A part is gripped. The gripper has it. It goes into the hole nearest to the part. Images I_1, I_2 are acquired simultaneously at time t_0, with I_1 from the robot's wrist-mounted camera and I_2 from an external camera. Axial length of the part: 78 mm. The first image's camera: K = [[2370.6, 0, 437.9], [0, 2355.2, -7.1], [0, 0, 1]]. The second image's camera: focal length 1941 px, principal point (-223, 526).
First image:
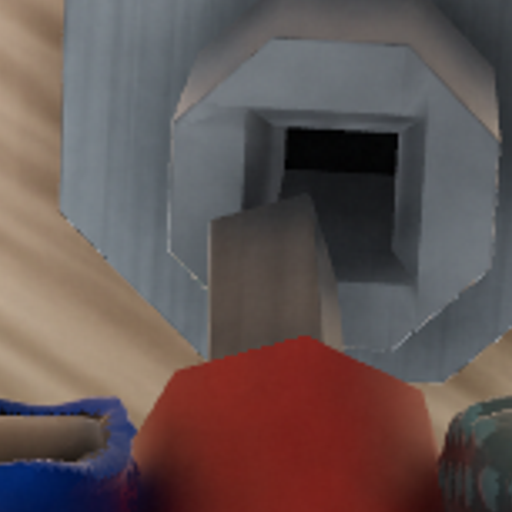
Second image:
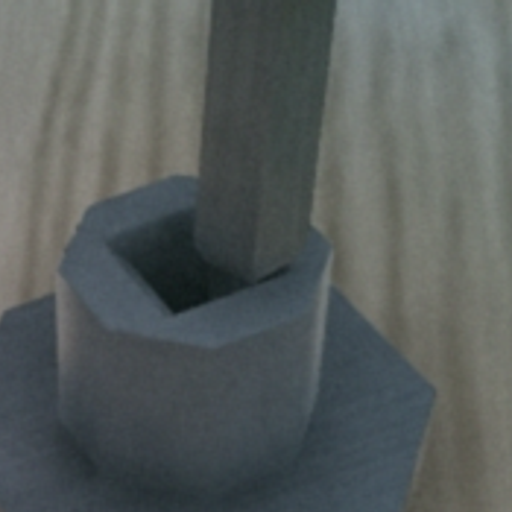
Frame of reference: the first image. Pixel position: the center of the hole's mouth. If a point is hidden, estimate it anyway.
(332, 196)
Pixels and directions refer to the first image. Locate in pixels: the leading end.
(272, 240)
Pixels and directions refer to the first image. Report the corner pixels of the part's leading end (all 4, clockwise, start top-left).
(211, 211), (306, 185), (332, 269), (239, 295)
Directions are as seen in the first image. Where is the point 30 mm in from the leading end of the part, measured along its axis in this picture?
(282, 446)
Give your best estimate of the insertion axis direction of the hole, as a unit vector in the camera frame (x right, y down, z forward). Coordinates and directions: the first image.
[0.00, -0.24, 0.97]
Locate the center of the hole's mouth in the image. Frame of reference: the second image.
(193, 255)
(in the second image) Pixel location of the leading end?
(248, 260)
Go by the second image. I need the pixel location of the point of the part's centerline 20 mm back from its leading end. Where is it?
(267, 64)
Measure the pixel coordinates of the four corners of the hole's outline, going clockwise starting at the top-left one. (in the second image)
(106, 241), (217, 201), (284, 270), (169, 313)
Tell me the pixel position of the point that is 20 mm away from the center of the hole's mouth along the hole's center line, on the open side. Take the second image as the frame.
(201, 77)
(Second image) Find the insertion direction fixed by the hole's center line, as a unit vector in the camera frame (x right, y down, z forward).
[0.12, 0.68, 0.73]
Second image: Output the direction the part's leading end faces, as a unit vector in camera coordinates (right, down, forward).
[0.07, 0.76, 0.64]
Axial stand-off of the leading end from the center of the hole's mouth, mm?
1 mm
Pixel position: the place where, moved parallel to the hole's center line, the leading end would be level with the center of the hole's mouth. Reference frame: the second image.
(248, 269)
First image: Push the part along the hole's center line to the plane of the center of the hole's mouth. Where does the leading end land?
(273, 236)
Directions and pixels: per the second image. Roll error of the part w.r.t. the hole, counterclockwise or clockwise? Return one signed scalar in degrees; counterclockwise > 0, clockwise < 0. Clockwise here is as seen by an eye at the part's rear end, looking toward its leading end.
18
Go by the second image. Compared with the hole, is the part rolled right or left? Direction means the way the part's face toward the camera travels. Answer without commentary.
right
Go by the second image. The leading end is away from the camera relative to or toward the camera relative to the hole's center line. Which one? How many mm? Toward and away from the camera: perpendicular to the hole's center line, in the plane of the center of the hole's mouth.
toward, 2 mm
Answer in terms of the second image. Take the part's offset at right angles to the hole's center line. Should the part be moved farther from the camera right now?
Yes
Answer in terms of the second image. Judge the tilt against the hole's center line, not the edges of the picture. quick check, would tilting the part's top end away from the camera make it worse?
yes
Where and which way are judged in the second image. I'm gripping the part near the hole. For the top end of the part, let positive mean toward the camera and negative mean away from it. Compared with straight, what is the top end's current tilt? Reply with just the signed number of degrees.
-7
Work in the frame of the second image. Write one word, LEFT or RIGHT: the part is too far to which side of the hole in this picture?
RIGHT
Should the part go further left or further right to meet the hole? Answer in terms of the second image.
left
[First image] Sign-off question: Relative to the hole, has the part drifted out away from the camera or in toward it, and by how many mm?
Out away from the camera, 4 mm
